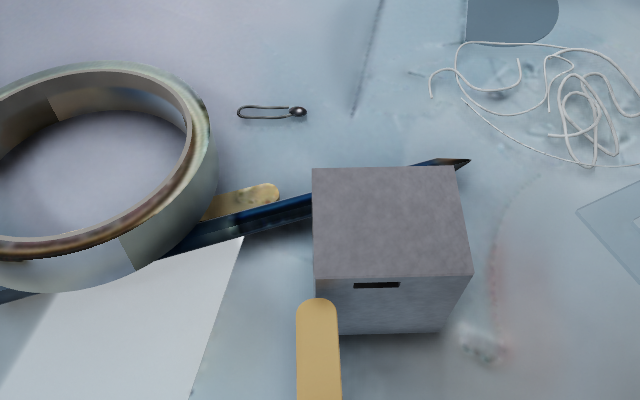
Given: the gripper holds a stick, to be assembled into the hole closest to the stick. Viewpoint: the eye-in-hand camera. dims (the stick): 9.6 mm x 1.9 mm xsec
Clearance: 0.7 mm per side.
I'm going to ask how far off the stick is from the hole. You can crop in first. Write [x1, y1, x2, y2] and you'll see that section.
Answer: [120, 100, 420, 400]
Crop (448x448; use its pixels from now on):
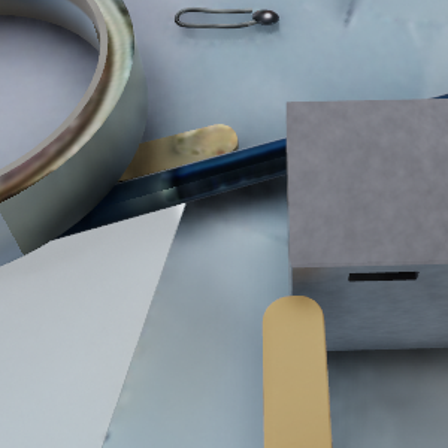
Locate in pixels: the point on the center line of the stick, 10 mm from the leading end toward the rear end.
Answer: x=294, y=357
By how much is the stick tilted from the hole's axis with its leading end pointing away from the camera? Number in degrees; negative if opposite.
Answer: 6
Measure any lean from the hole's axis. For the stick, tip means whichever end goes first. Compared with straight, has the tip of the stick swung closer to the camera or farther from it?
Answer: farther
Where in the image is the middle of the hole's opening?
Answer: x=383, y=276
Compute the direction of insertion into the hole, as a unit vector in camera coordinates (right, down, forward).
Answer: [-0.03, -0.85, 0.53]
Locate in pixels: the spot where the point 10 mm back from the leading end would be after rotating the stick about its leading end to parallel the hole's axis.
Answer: x=294, y=359
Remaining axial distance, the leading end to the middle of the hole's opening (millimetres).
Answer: 2.2 mm
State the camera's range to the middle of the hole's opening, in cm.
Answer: 13.2 cm
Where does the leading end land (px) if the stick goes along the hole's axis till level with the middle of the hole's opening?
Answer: x=292, y=285
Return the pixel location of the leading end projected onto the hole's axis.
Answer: x=384, y=289
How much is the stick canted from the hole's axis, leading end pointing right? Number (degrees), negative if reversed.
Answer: -1
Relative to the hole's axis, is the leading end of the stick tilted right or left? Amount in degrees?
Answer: 1° left
